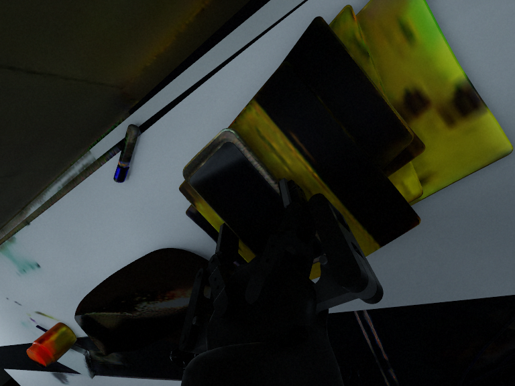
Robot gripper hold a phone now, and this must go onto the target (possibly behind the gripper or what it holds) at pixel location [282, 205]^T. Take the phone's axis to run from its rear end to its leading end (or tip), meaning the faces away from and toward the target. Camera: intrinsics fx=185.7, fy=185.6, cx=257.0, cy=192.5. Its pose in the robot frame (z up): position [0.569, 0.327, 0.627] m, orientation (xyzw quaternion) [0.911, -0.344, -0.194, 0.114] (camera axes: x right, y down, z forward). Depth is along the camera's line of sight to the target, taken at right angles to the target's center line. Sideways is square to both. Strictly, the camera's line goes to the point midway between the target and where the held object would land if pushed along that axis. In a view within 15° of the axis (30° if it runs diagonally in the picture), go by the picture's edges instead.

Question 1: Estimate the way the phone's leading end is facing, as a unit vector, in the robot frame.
[-0.02, 0.05, -1.00]
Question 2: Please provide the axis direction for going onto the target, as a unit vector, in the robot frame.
[0.00, 0.00, -1.00]
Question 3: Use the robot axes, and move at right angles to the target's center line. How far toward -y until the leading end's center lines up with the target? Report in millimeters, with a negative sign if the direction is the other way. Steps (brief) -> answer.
Move to the right ≈ 21.0 mm, along [0.38, -0.93, 0.00]
Move further from the camera ≈ -12.7 mm, along [-0.93, -0.38, 0.00]
y: 21.0 × -0.93 + -12.7 × -0.38 = -14.7 mm
Answer: 14.7
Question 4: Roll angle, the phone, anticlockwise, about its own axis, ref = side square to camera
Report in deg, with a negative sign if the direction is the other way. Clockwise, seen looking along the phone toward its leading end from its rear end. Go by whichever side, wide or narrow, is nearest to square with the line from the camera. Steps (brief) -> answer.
Across its leading end, its midline runs from x=205, y=148 to x=304, y=261
Square to the camera, that would run from x=191, y=173 to x=326, y=244
So it's rolled about 24° clockwise
Answer: -24
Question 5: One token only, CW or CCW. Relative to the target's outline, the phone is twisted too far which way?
CW
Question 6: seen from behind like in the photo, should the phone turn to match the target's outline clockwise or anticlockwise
anticlockwise
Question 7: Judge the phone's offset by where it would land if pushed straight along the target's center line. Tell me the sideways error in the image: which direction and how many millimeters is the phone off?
Left, 21.0 mm
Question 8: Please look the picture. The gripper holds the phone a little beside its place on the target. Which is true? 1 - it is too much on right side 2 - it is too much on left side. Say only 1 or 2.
2
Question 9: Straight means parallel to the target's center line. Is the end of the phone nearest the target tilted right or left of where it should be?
left
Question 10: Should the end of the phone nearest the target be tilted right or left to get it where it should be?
right
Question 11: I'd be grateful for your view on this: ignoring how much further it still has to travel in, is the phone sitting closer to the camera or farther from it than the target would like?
farther
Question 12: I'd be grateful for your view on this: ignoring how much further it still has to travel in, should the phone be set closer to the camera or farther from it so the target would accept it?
closer
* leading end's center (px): x=257, y=208
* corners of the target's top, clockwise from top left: x=286, y=56, x=430, y=228, x=279, y=297, x=175, y=188
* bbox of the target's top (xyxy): [175, 56, 430, 297]
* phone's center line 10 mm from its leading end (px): x=255, y=212
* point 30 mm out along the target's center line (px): x=276, y=219
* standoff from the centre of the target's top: 5.9 mm
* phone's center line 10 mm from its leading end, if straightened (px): x=255, y=212
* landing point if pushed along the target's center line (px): x=259, y=205
